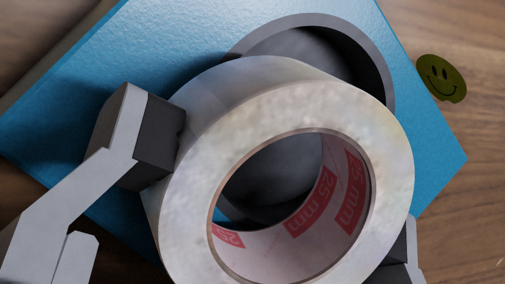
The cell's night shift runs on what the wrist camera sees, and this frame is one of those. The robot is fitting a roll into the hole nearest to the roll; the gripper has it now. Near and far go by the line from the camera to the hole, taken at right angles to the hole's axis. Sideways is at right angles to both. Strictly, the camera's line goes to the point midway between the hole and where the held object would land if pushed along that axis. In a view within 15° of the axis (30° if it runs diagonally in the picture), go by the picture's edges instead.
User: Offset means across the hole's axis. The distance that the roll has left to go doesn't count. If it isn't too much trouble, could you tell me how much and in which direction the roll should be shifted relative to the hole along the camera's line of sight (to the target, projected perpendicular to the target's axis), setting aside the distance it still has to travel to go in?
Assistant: 16.4 mm away from the camera
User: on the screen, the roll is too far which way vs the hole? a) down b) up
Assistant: a
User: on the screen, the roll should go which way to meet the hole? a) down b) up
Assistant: b
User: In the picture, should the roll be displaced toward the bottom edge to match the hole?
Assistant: No
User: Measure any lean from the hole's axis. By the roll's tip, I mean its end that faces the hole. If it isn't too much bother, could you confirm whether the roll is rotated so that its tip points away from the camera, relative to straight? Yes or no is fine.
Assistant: Yes
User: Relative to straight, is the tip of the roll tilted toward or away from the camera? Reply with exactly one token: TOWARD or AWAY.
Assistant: AWAY
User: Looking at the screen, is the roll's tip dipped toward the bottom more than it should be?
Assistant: No
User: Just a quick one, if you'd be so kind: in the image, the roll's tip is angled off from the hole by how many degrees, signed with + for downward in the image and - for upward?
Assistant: -6.7°
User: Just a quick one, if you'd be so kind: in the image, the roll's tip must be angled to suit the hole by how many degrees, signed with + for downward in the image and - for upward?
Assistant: +6.7°
